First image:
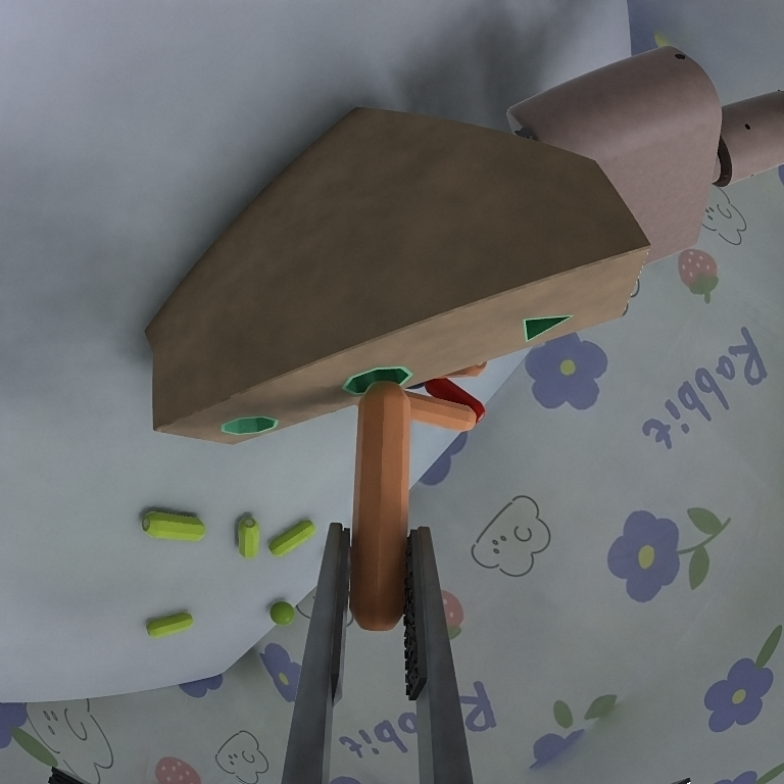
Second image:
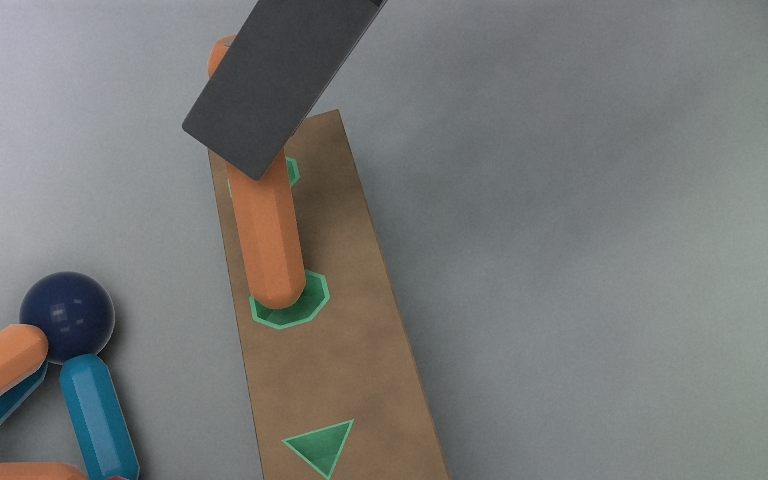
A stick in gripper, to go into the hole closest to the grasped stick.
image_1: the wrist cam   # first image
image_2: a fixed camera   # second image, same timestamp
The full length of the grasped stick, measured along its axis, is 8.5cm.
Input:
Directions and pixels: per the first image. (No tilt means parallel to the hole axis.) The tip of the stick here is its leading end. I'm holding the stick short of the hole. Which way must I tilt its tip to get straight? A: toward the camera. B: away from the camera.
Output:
A
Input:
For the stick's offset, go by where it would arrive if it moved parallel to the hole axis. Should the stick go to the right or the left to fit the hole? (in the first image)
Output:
It should go to the left.
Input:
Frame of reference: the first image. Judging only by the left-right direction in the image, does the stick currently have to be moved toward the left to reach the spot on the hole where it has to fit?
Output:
Yes
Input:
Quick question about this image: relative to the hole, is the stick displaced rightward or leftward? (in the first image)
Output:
It's displaced rightward.
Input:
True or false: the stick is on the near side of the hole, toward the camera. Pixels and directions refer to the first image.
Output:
False
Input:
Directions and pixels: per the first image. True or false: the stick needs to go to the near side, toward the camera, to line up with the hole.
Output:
True
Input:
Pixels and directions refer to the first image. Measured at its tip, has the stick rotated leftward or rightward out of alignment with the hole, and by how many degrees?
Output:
Rightward, 14°
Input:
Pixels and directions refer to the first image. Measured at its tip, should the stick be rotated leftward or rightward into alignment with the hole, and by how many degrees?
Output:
Leftward, 14°
